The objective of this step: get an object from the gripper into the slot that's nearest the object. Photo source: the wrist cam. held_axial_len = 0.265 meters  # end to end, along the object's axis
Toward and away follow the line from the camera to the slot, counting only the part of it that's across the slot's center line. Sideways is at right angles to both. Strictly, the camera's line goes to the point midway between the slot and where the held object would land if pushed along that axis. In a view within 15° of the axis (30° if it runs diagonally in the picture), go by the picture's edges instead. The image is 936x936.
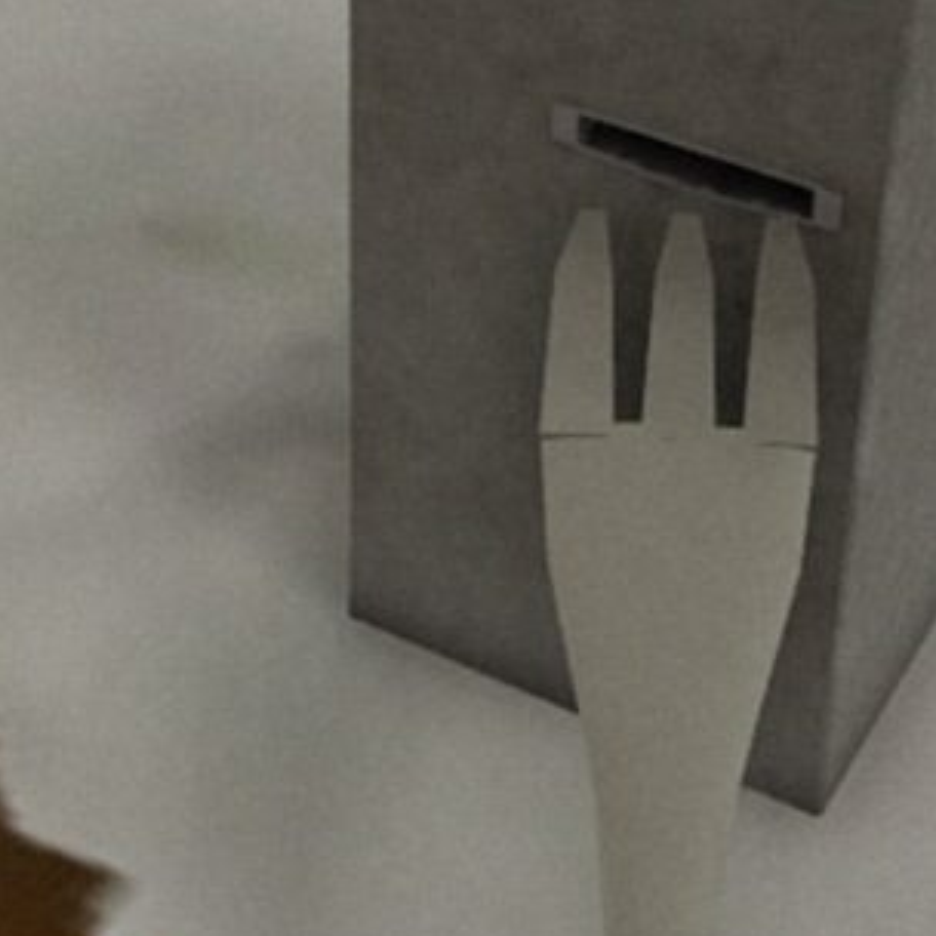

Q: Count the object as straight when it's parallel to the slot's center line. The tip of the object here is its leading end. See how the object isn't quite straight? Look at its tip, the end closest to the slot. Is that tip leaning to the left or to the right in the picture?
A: Left
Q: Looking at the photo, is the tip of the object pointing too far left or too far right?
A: It's pointing too far left.
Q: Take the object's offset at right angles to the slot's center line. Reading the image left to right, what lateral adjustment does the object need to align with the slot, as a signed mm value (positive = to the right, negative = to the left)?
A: -1.8 mm
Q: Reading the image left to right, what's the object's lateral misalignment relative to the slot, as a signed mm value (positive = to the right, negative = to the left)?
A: +1.8 mm
